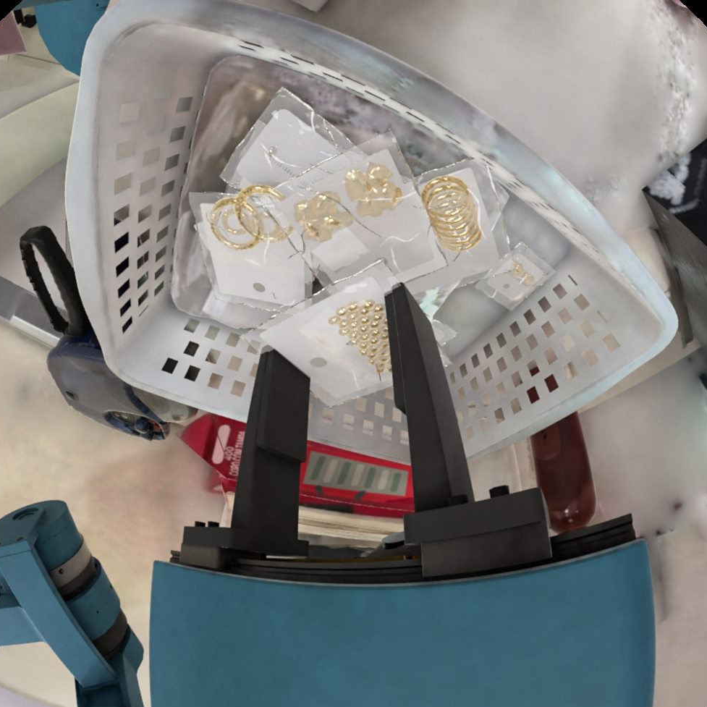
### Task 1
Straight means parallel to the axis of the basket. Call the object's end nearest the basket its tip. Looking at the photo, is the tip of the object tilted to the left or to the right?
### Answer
To the left.

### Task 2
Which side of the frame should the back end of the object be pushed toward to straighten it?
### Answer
Left

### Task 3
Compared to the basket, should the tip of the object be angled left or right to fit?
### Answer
Right.

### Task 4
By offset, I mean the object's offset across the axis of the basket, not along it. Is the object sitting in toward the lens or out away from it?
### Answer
in

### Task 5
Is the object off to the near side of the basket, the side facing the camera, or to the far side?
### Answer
near

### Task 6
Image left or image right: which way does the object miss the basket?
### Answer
Image left

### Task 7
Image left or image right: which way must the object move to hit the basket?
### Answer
Image right

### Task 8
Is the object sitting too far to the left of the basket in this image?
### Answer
Yes

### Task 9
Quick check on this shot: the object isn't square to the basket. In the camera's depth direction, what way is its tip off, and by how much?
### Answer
Away from the camera, 2°

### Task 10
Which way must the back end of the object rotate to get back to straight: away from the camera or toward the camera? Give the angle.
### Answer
Away from the camera, 2°

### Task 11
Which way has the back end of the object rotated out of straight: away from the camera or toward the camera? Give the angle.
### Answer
Toward the camera, 2°
